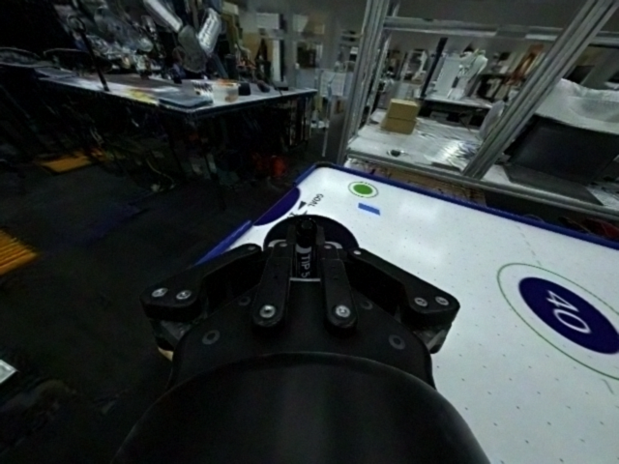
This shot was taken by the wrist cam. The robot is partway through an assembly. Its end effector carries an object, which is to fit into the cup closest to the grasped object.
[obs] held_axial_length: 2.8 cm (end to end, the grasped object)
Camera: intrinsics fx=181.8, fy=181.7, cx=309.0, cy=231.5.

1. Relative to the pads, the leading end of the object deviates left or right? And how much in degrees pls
1° left
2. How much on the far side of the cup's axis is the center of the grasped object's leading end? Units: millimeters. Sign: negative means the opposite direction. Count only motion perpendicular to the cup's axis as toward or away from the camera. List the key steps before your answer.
Leading end at [305, 240], cup at [312, 244]
Gap along the axis ≈ 4.7 mm
Pushed straight in, it lands at [304, 243]
Its miss has a component of 0.5 px closer to the camera
Scale that way ≈ 0.81 px/mm
Offset = 0.5 / 0.81 = 0.6 mm
Final answer: -0.6
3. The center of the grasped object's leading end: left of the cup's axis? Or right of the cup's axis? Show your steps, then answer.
Leading end at [305, 240], cup at [312, 244]
Gap along the axis ≈ 4.7 mm
Pushed straight in, it lands at [304, 243]
Its miss has a component of 7.3 px left
Scale that way ≈ 1.09 px/mm
Offset = 7.3 / 1.09 = 6.7 mm
Final answer: Left
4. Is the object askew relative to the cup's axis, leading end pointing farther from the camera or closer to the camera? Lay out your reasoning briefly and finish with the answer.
If it were straight, the object would be seen about 43° from end-on
It's seen about 25° from end-on
Its top leans 43 - 25 = 18° closer to the camera, so its leading end points farther from the camera
Final answer: Farther
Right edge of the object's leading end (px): [314, 241]
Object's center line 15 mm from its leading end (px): [305, 232]
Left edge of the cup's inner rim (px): [266, 238]
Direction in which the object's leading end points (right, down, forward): [-0.06, 0.47, 0.88]
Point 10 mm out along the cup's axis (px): [313, 236]
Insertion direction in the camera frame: [-0.08, 0.71, 0.70]
